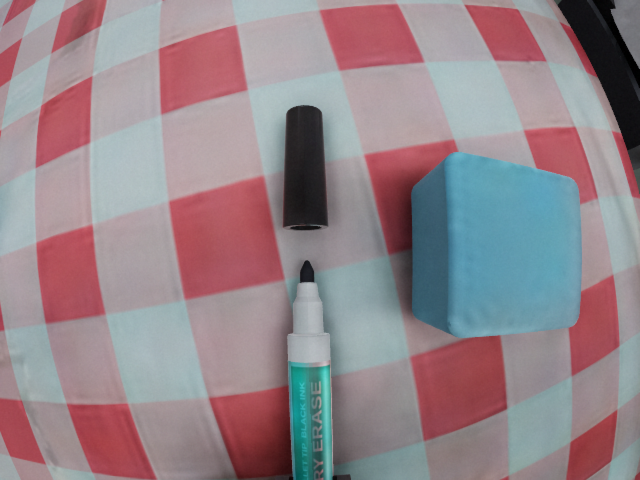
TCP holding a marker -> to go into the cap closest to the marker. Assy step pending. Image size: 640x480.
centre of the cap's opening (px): (305, 227)
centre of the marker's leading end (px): (306, 260)
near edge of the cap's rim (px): (305, 225)
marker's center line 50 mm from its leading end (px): (310, 398)
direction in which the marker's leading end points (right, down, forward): [-0.03, -0.98, 0.22]
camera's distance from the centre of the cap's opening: 11.5 cm
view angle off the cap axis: 82 degrees
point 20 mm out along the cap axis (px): (306, 285)
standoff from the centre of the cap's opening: 11 mm
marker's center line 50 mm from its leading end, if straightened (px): (310, 393)
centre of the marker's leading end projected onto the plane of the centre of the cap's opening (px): (306, 229)

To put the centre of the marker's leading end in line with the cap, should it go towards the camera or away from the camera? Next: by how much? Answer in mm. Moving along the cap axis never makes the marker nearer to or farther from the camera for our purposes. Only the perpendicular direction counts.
Unclear from this view: probably between 9 mm towards and 2 mm away. I'd look again from closer, or from another side.

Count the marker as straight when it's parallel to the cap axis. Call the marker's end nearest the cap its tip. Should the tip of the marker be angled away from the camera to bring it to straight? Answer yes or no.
no
